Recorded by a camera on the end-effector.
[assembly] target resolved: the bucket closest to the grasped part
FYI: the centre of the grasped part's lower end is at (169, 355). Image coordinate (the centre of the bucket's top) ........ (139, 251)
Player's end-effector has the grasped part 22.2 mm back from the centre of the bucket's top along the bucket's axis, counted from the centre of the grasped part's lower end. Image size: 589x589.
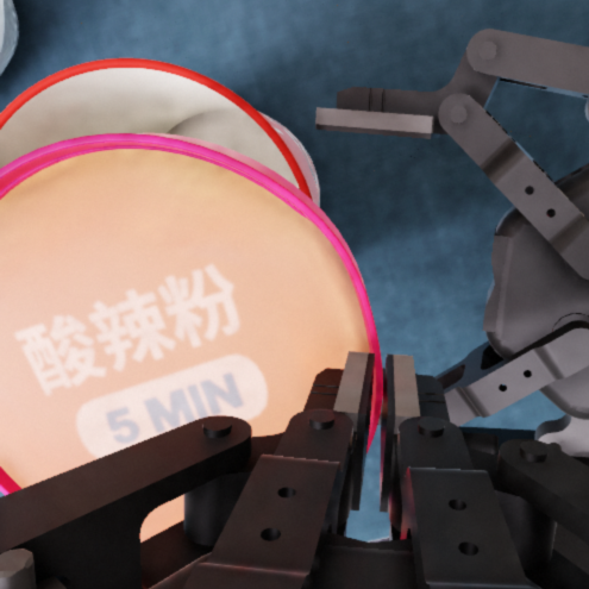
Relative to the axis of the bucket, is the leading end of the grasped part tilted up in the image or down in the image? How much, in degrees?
down, 1°
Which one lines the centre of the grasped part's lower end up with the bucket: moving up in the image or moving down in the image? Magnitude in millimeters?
up, 24.9 mm
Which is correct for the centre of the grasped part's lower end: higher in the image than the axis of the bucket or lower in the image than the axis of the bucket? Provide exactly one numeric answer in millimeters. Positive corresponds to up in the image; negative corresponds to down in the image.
-24.9
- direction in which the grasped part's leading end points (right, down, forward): [0.01, -0.24, 0.97]
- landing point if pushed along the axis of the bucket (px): (193, 329)
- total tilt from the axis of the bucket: 2°
